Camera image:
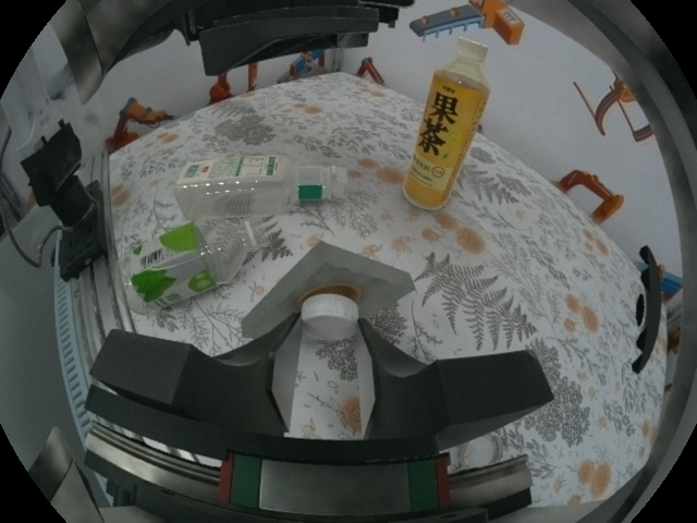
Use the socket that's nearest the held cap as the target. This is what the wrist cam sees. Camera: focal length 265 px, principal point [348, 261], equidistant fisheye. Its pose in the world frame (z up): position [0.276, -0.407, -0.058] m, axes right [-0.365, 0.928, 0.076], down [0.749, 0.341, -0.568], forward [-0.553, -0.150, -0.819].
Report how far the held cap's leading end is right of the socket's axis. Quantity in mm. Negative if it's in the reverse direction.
-0.9
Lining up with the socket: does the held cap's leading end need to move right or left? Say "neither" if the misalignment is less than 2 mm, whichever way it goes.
neither
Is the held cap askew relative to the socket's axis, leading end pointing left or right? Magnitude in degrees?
13° right
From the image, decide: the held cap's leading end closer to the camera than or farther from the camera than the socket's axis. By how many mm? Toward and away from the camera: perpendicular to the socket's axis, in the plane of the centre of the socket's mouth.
3.0 mm farther
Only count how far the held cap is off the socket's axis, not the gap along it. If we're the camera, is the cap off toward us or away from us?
away from us
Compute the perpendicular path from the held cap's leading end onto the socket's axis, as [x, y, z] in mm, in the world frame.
[-0.3, 0.5, 3.1]
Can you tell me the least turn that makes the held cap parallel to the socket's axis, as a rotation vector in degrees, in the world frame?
[-4, 6, 13]
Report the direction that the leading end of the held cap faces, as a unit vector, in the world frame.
[-0.93, -0.35, -0.12]
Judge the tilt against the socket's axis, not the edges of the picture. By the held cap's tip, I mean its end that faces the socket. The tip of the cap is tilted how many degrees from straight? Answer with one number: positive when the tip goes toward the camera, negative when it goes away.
-8°
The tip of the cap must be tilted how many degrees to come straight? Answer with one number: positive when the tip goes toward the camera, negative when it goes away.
+8°
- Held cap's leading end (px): [330, 309]
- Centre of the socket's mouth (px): [329, 300]
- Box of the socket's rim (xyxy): [301, 285, 357, 312]
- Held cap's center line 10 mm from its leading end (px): [329, 324]
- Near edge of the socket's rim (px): [327, 286]
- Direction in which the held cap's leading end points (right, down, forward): [0.01, -0.75, 0.67]
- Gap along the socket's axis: 4.5 mm
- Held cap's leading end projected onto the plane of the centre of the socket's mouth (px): [328, 302]
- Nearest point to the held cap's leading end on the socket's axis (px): [331, 307]
